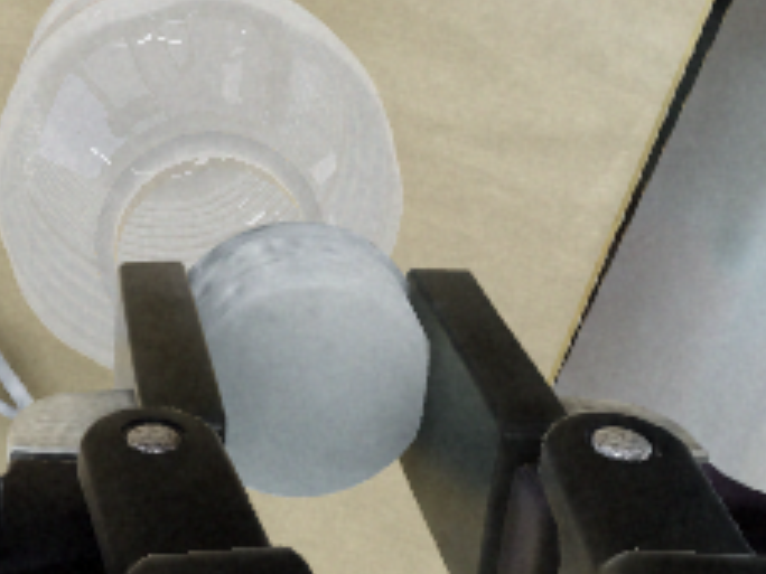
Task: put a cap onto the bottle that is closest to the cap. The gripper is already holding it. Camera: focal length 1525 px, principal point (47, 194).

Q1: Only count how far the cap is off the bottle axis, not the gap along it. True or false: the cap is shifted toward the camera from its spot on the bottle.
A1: False

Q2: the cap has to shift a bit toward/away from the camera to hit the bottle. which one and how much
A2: toward, 3.9 mm

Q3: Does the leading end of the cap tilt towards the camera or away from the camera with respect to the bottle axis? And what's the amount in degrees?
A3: Towards, 9.5°

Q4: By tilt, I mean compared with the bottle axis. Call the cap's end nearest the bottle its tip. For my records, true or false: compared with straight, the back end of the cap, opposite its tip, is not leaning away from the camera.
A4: False

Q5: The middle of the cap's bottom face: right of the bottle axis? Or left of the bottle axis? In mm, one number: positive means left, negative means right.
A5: -5.5

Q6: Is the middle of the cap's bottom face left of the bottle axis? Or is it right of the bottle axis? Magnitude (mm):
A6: Right, 5.5 mm
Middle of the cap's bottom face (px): (288, 339)
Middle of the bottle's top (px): (211, 251)
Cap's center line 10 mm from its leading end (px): (305, 382)
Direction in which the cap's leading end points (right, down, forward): [-0.03, -0.36, 0.93]
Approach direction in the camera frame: [0.04, -0.21, 0.98]
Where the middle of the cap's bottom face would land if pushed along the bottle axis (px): (260, 266)
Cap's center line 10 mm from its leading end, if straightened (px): (300, 369)
